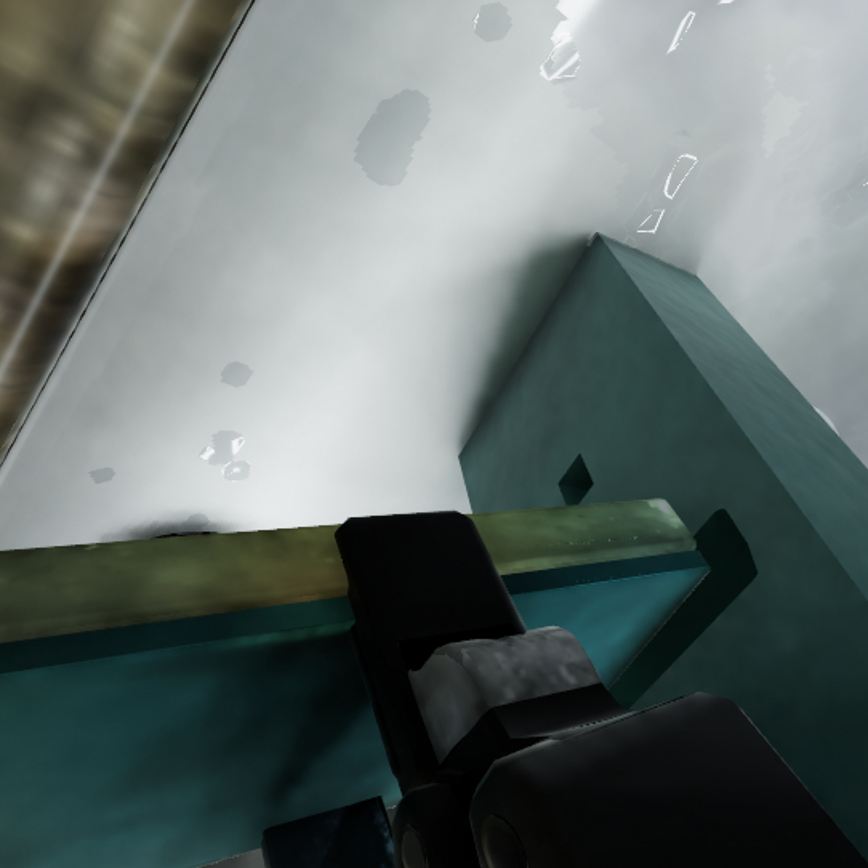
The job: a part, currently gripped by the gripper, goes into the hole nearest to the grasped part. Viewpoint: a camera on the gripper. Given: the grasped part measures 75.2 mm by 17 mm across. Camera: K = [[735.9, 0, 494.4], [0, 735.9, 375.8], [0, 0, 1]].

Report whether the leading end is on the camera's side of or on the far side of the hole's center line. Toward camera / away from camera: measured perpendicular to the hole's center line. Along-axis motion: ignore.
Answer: camera's side
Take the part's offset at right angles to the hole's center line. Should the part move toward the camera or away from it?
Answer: away
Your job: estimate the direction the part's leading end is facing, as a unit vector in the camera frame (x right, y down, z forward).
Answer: [0.84, 0.03, 0.54]
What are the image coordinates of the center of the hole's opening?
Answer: [642, 643]
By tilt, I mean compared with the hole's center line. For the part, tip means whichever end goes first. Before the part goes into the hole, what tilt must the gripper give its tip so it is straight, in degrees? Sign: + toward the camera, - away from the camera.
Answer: +3°
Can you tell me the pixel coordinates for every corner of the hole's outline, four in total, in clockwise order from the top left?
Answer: [722, 503], [763, 569], [570, 769], [550, 699]
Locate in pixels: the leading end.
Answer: [604, 639]
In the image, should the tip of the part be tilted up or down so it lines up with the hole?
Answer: down
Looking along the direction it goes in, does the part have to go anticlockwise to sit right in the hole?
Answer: Yes
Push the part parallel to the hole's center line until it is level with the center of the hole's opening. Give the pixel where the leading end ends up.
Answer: [662, 647]
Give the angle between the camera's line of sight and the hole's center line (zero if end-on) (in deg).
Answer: 50°
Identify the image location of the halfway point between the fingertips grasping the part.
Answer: [334, 626]
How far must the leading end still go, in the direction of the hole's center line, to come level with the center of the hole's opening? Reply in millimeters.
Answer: 16.3 mm
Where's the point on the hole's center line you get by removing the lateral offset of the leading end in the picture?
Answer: [585, 635]
